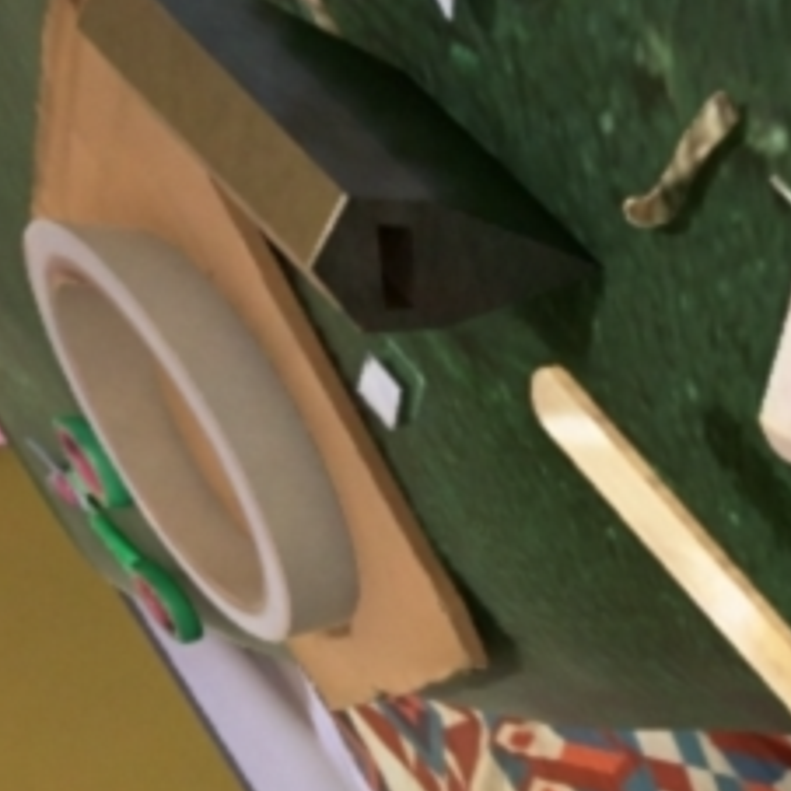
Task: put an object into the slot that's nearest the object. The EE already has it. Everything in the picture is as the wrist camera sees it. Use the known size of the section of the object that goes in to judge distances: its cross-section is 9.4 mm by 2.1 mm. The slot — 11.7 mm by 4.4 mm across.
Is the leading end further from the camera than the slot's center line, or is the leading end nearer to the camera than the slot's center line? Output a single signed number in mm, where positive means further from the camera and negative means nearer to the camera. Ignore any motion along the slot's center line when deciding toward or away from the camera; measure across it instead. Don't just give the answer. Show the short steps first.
Leading end at (539, 381), slot at (398, 268)
Gap along the axis ≈ 30.6 mm
Pushed straight in, it lands at (390, 229)
Its miss has a component of 35.6 px nearer to the camera
Scale that way ≈ 8.02 px/mm
Offset = 35.6 / 8.02 = 4.4 mm
=> -4.4

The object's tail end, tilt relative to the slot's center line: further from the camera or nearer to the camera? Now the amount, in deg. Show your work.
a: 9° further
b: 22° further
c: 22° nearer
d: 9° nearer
If it were straight, the object would be seen about 47° from end-on
It's seen about 56° from end-on
Its tail end leans 56 - 47 = 9° further from the camera, so its leading end points nearer to the camera
=> a

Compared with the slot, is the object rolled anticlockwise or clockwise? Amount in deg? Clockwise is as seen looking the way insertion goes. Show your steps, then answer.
Across its leading end, its midline runs from (532, 383) to (546, 380)
Matched to the slot, that would run from (532, 382) to (546, 380)
So it's rolled about 2° anticlockwise
=> 2° anticlockwise
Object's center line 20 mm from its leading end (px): (642, 501)
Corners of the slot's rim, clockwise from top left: (376, 224), (412, 226), (417, 309), (384, 310)
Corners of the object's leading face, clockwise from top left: (535, 359), (549, 357), (543, 402), (529, 405)
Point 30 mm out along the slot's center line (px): (539, 414)
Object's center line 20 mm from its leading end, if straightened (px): (640, 485)
